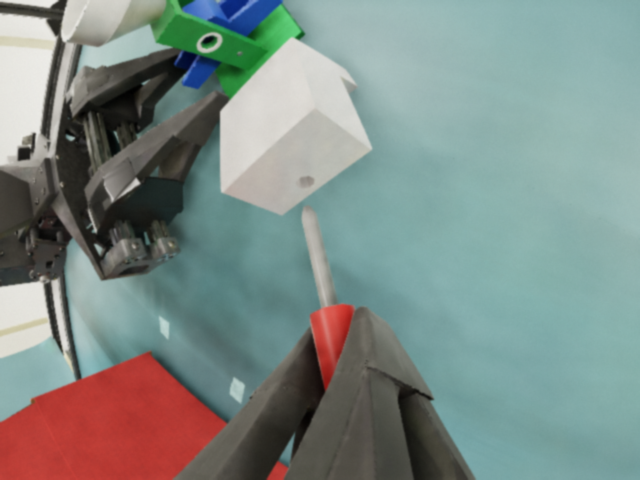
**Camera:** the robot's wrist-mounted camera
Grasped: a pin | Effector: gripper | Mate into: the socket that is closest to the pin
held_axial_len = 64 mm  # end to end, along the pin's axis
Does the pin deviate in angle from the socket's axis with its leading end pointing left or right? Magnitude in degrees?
1 deg left
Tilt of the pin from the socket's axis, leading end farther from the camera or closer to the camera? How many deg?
1 deg farther
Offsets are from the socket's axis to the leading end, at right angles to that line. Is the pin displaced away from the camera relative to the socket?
Yes
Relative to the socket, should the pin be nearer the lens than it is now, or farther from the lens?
Nearer
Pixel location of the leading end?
(306, 207)
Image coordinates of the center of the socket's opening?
(305, 182)
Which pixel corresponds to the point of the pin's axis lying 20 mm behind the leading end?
(318, 258)
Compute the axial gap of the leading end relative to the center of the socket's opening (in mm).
7
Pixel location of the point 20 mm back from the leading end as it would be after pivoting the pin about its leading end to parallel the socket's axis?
(318, 258)
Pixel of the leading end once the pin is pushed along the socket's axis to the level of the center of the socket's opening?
(303, 190)
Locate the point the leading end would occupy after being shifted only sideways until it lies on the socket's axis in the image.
(309, 199)
